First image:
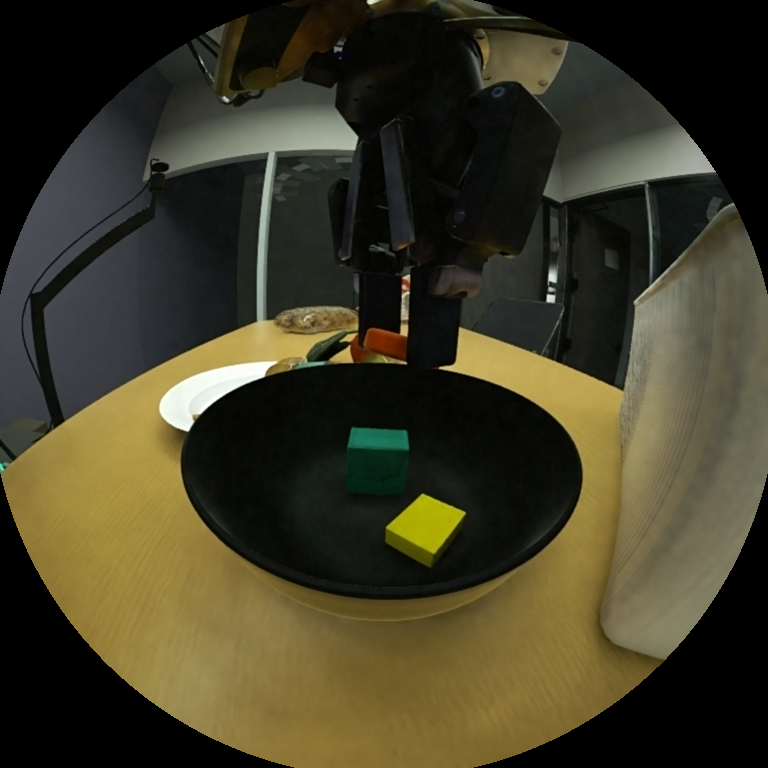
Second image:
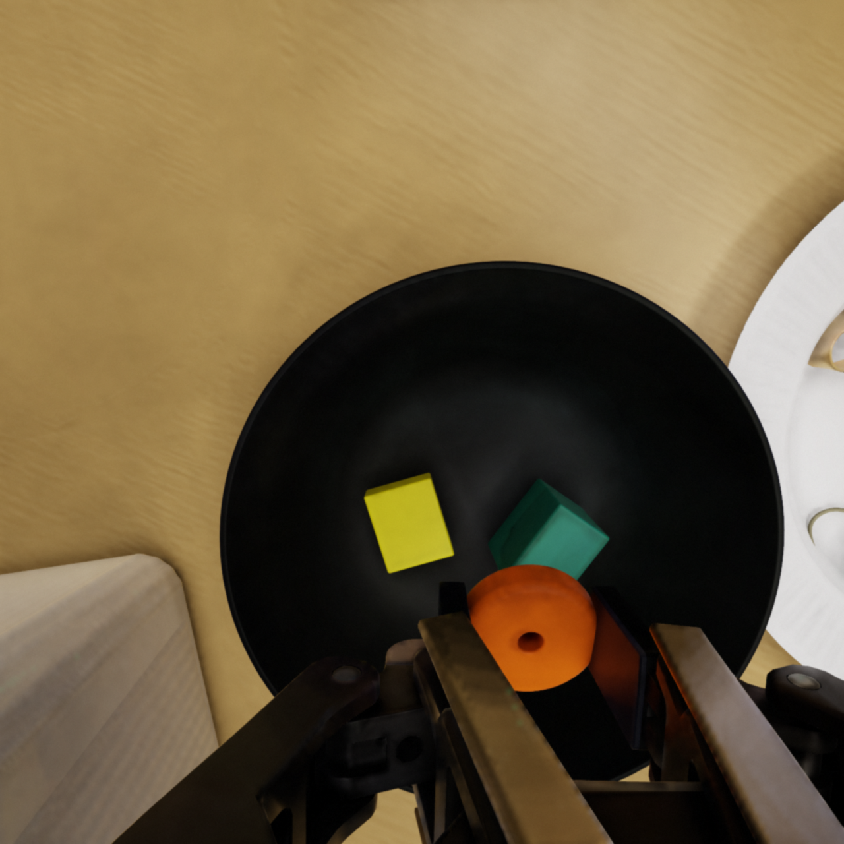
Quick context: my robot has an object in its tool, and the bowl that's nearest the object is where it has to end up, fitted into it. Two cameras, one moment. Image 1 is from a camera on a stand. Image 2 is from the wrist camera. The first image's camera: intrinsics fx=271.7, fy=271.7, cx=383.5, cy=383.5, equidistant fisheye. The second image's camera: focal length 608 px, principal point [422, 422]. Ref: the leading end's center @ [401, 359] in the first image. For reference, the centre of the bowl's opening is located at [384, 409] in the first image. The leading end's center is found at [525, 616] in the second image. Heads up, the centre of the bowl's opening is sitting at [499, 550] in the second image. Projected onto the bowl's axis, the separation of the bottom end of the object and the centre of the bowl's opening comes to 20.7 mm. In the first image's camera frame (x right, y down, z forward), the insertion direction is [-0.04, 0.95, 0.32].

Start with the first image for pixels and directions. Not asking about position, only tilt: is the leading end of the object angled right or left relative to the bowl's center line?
left

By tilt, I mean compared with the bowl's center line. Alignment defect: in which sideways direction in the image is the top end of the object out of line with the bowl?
Right

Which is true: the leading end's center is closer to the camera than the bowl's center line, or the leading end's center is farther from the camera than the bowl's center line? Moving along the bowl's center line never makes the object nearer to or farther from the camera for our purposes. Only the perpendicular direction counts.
farther

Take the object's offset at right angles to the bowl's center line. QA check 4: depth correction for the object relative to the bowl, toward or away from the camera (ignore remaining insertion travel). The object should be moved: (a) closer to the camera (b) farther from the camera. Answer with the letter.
a

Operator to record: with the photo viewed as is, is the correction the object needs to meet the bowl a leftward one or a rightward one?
Leftward

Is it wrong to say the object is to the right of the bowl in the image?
No

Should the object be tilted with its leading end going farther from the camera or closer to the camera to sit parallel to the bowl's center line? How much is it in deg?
10.4° farther

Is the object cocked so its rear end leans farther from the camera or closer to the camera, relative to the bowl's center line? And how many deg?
10.4° farther

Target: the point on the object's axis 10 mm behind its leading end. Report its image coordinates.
[407, 337]

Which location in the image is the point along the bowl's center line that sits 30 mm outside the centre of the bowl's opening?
[387, 342]

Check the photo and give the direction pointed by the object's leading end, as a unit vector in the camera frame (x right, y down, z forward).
[-0.27, 0.95, 0.15]

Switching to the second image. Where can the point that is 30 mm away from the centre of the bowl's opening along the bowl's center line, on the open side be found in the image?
[512, 589]

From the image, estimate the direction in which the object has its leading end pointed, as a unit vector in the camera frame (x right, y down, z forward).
[0.01, -0.40, 0.92]

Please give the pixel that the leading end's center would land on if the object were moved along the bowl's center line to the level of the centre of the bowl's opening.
[515, 586]

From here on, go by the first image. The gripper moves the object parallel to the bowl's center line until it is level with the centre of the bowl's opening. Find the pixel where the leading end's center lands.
[398, 401]
